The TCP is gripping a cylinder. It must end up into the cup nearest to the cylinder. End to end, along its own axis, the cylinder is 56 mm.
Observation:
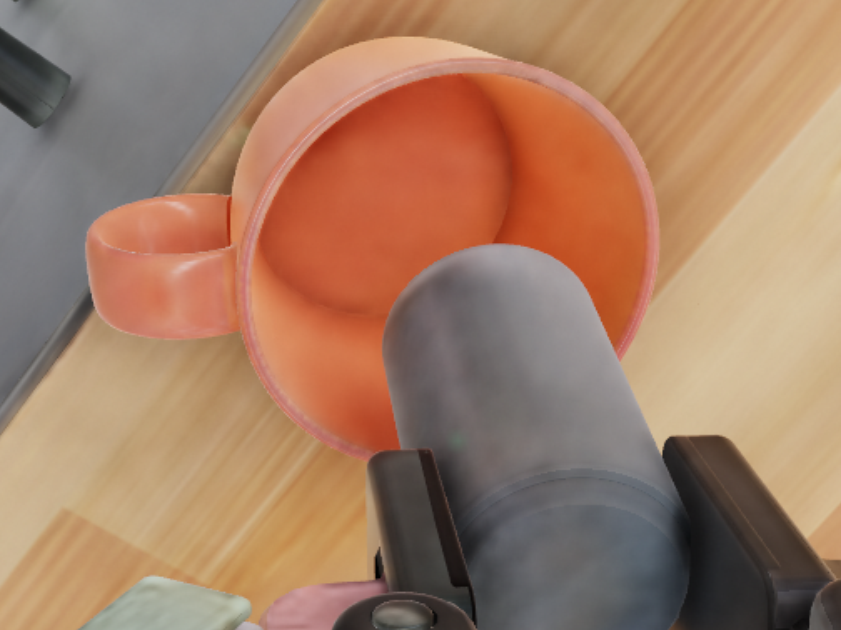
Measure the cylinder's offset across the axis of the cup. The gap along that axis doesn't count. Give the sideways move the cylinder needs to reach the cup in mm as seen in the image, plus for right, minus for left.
-3.0 mm
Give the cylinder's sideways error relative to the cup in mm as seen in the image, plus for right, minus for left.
+3.0 mm
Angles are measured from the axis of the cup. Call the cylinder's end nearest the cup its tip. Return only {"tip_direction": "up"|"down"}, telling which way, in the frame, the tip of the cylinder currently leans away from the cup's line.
{"tip_direction": "up"}
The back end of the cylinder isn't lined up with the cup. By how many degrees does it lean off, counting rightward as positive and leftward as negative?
-8°
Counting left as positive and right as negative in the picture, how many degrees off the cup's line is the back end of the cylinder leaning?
8°
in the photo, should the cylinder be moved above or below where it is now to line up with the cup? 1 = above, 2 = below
1
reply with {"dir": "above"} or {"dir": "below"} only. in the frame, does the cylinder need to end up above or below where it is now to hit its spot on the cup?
{"dir": "above"}
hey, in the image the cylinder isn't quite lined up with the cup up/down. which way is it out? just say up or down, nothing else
down
